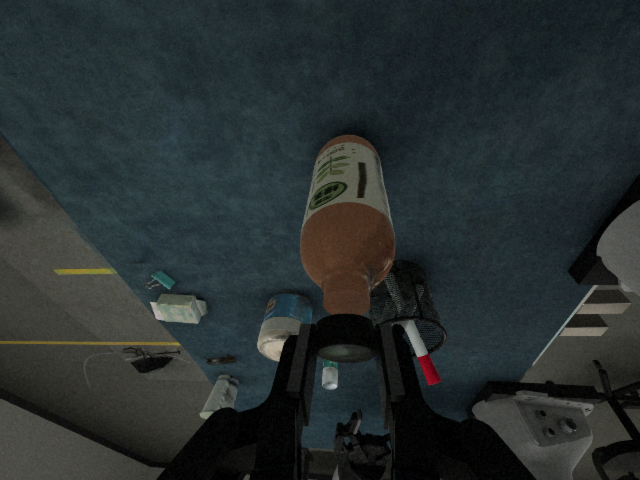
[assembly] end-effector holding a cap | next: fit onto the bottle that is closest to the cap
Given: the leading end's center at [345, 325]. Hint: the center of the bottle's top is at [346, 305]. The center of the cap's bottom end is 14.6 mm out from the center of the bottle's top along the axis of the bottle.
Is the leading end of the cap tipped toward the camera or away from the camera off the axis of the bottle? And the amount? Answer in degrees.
Toward, 8.7°
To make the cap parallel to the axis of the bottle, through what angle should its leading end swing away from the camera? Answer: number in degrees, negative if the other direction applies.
8.7
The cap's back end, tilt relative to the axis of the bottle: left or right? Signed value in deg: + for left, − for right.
0.3
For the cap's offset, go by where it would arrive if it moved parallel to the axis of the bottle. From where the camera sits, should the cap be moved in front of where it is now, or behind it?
behind
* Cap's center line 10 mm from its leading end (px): [345, 345]
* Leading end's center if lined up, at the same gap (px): [346, 328]
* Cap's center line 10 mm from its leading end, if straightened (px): [345, 343]
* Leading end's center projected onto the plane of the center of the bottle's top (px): [345, 301]
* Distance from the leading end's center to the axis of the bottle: 2.9 mm
